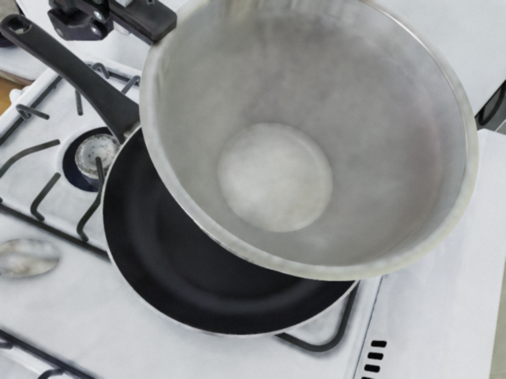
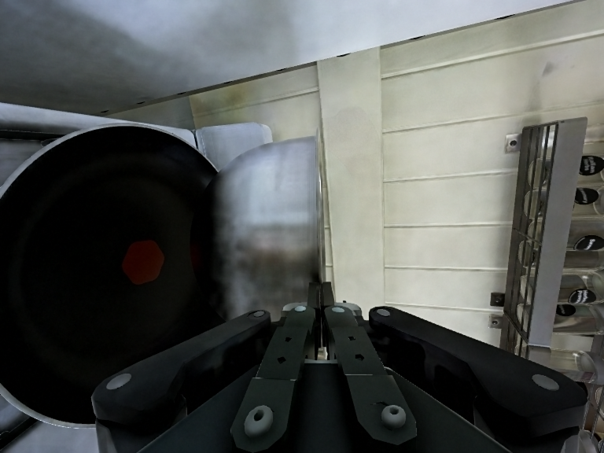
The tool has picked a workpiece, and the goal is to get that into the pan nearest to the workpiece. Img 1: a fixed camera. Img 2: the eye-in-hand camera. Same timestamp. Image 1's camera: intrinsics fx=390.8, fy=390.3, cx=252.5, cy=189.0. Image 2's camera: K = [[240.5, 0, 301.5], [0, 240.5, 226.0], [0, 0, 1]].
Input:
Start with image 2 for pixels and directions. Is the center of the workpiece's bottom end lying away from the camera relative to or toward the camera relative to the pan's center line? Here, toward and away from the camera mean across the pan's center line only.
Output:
Away

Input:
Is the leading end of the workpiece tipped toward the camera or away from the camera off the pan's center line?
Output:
Toward

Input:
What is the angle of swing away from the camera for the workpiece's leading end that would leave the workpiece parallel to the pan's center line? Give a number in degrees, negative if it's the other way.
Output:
11.6
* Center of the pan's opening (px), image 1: [242, 191]
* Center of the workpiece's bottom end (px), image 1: [276, 174]
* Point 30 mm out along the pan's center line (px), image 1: [242, 175]
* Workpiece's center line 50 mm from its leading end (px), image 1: [291, 149]
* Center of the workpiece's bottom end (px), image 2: [217, 242]
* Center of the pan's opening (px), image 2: [175, 262]
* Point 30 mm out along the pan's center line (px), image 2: [199, 262]
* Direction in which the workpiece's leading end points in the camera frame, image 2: [-0.99, 0.03, 0.10]
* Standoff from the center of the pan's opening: 33 mm
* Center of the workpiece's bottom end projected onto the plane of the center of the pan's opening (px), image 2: [192, 242]
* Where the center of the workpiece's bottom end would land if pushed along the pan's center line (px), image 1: [273, 192]

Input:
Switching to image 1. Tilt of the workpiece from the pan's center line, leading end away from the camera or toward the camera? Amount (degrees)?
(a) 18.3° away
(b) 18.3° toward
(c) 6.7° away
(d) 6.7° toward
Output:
c

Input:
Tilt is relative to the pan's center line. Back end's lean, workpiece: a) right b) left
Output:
a
